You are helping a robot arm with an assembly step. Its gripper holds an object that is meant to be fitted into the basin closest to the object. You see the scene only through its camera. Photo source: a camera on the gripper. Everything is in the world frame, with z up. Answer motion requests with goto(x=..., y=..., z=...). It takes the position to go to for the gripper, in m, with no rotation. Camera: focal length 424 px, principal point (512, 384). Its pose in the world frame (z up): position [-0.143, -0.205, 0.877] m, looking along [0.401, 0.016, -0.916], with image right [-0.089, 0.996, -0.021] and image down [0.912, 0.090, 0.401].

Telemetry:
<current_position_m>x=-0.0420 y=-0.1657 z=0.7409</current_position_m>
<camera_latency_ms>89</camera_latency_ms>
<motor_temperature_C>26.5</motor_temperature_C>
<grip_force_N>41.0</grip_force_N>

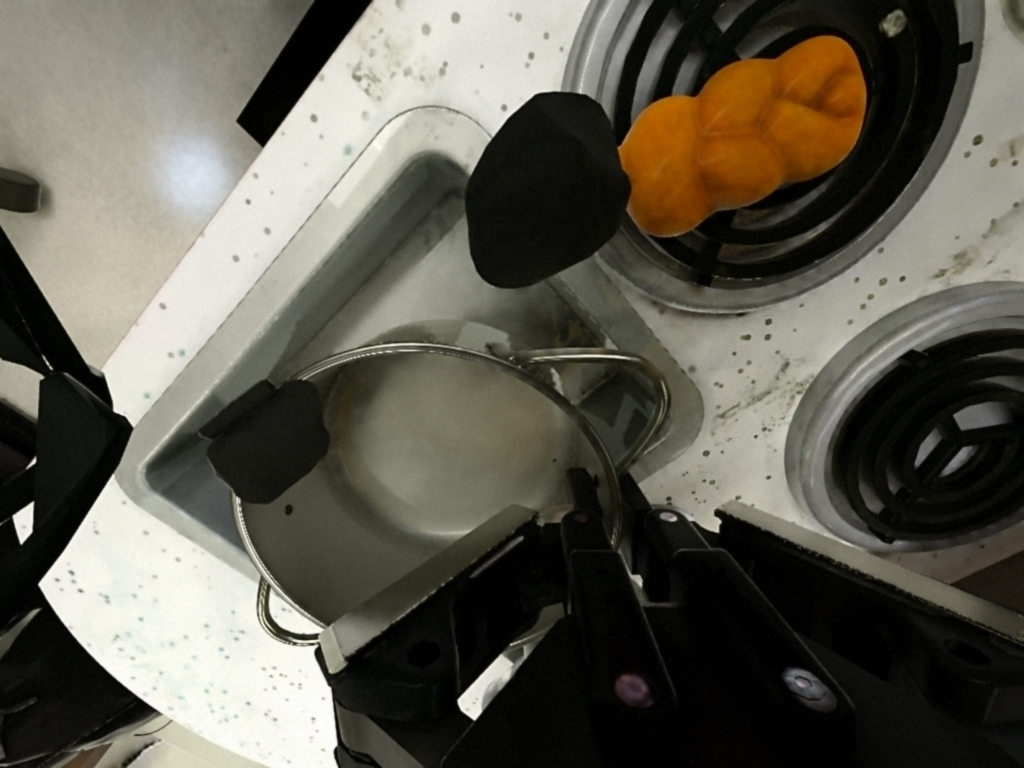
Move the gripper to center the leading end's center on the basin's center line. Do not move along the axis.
goto(x=-0.0283, y=-0.1942, z=0.7409)
